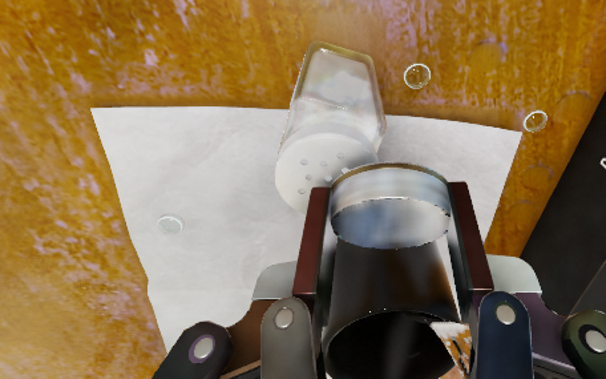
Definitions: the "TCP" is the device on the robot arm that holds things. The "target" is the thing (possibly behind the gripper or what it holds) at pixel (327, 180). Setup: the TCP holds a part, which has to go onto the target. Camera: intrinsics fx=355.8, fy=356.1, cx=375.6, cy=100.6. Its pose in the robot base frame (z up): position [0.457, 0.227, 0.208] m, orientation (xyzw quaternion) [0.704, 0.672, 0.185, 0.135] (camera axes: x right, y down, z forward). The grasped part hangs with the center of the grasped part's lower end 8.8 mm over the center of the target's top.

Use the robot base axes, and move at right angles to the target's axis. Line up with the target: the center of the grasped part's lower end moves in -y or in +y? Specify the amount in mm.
-y, 23.0 mm
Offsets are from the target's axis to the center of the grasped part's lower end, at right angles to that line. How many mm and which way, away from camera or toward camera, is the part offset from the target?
1.0 mm away from the camera.
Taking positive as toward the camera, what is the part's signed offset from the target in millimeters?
-1.0 mm
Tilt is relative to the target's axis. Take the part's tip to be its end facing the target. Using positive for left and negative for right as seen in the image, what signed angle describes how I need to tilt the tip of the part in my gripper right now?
4°
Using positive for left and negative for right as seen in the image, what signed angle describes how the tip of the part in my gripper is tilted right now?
-4°
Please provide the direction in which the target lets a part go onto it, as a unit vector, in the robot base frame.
[0.00, 0.00, -1.00]
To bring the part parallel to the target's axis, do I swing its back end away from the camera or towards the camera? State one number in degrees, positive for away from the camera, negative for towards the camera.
-21
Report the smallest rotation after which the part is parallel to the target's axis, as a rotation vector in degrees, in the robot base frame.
[-5, -21, 0]
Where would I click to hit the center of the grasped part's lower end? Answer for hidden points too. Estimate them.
(389, 193)
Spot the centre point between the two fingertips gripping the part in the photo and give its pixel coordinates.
(390, 198)
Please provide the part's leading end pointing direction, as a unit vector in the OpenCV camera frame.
[-0.01, -0.74, 0.68]
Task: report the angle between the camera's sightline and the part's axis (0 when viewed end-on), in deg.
62 degrees
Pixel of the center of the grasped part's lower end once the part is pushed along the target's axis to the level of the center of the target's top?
(387, 178)
